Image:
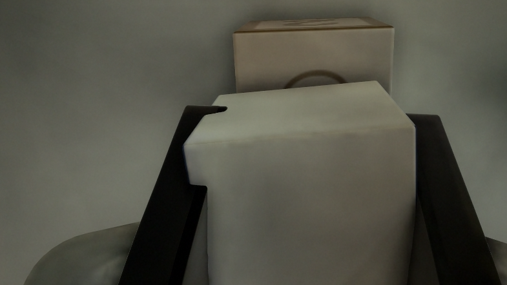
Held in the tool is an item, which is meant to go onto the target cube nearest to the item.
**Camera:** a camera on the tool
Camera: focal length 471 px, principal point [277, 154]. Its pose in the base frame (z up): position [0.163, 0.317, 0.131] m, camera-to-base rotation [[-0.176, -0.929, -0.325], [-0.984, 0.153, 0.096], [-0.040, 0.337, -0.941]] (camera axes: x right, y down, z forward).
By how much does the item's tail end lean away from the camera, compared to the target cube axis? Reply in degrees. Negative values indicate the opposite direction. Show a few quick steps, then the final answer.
Leading end at [303, 162]
30 mm back along its center line: [306, 239]
If it were straight, that would be at [306, 239]
The difference has a component of 0.4 px towards the camera
At about 6.44 px/mm, that's 0.4 / 6.44 = 0.1 mm
Its tail end leans asin(0.1 / 30) = 0° that way
Final answer: 0
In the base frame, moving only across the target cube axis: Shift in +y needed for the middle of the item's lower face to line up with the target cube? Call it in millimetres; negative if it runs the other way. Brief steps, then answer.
Move right ≈ 2.9 mm, along [-0.08, -1.00, 0.00]
Move away from the camera ≈ -10.0 mm, along [-1.00, 0.08, 0.00]
y: 2.9 × -1.0 + -10.0 × 0.08 = -3.7 mm
Final answer: -3.7
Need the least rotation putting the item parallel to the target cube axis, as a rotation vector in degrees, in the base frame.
[0, 0, 0]
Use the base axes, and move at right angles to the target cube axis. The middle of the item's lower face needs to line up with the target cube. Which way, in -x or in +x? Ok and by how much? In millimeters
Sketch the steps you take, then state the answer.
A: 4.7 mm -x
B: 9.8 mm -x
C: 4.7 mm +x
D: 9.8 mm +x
Move right ≈ 2.9 mm, along [-0.08, -1.00, 0.00]
Move away from the camera ≈ -10.0 mm, along [-1.00, 0.08, 0.00]
x: 2.9 × -0.08 + -10.0 × -1.0 = 9.8 mm
Final answer: D
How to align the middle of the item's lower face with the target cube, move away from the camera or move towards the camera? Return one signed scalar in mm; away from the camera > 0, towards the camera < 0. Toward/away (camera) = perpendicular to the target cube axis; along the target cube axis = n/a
-10.0
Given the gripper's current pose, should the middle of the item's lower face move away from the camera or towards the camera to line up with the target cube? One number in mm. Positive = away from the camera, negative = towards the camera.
-10.0
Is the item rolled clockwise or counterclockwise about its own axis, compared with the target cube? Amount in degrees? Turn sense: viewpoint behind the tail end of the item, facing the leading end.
4° counterclockwise
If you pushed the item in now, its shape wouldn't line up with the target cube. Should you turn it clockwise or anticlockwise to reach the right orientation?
Turn it clockwise.
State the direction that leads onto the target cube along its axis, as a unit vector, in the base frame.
[0.00, 0.00, -1.00]
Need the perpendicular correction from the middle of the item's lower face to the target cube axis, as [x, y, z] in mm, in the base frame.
[9.7, -3.7, 0.0]
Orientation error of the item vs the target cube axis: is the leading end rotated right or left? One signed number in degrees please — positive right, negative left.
0
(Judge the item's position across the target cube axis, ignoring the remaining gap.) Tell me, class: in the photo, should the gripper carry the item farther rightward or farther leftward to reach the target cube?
It should carry it farther rightward.
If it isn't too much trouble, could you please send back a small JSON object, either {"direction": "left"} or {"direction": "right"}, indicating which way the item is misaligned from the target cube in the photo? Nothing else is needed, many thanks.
{"direction": "left"}
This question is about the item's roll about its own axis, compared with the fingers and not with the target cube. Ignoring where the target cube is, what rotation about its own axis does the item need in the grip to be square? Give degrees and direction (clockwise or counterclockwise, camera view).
7° clockwise
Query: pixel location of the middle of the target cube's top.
[313, 108]
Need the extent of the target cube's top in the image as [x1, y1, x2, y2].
[231, 25, 396, 181]
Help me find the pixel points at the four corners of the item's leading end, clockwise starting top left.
[217, 94], [378, 79], [382, 224], [237, 235]
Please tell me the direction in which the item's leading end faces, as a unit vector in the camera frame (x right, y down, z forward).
[0.04, -0.33, 0.94]
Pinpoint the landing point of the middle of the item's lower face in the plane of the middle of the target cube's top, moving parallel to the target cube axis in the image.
[303, 157]
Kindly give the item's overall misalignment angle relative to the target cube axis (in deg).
0
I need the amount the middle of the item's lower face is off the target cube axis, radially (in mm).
10.4
